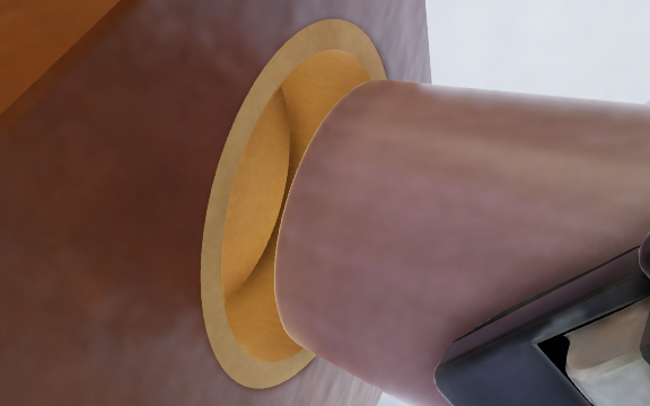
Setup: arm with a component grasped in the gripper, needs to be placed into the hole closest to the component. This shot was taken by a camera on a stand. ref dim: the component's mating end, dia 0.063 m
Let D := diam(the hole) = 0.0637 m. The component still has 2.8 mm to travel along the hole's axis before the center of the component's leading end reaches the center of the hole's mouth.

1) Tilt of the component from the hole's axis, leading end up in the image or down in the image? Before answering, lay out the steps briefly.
Leading end at [341, 214]
30 mm back along its center line: [478, 257]
If it were straight, that would be at [479, 251]
The difference has a component of 6.3 px down in the image
At about 5.16 px/mm, that's 6.3 / 5.16 = 1.2 mm
Its back end leans asin(1.2 / 30) = 2° that way, so its leading end points up in the image
So: up

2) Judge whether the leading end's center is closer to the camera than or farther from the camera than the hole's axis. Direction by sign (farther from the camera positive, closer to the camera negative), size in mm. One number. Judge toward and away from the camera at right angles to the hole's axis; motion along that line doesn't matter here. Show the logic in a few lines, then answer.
Leading end at [341, 214], hole at [315, 212]
Gap along the axis ≈ 2.8 mm
Pushed straight in, it lands at [330, 211]
Its miss has a component of 13.8 px farther from the camera
Scale that way ≈ 2.08 px/mm
Offset = 13.8 / 2.08 = 6.6 mm
So: 6.6

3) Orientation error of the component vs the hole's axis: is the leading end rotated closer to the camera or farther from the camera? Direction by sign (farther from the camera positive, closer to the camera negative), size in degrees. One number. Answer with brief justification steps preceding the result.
If it were straight, the component would be seen about 66° from end-on
It's seen about 68° from end-on
Its back end leans 68 - 66 = 2° farther from the camera, so its leading end points closer to the camera
So: -2

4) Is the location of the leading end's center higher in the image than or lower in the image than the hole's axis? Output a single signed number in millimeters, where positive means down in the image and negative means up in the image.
-0.9
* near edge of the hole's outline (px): [231, 189]
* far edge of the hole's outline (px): [371, 226]
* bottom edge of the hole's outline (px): [275, 363]
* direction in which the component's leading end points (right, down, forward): [-0.89, -0.30, 0.34]
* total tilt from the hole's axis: 3 deg
